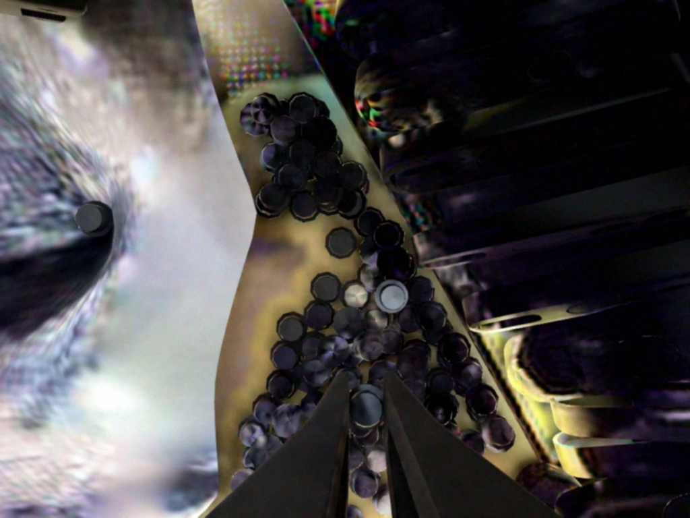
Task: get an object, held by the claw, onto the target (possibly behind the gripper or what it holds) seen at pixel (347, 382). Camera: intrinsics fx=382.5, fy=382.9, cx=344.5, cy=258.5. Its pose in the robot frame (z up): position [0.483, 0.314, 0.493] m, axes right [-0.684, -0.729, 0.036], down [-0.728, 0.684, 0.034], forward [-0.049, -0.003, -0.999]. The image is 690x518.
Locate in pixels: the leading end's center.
[365, 406]

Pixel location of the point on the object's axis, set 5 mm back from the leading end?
[366, 409]

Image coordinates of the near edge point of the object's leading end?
[362, 383]

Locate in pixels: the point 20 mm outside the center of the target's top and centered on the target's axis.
[349, 403]

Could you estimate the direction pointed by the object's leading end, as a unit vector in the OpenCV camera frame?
[0.01, 0.19, 0.98]

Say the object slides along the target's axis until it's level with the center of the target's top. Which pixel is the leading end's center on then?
[357, 369]

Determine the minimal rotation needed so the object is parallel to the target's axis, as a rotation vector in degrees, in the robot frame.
[-7, -11, 0]

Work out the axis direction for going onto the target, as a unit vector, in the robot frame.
[0.00, 0.00, -1.00]

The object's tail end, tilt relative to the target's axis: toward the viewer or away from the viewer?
toward

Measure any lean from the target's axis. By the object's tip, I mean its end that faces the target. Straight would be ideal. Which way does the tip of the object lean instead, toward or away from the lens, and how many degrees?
Away from the lens, 13°

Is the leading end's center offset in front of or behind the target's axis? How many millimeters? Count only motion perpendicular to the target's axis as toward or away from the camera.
in front, 4.7 mm

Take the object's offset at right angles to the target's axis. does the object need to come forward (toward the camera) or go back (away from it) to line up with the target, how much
back, 4.7 mm

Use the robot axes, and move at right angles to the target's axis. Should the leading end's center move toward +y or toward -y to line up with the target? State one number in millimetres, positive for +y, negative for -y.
6.7
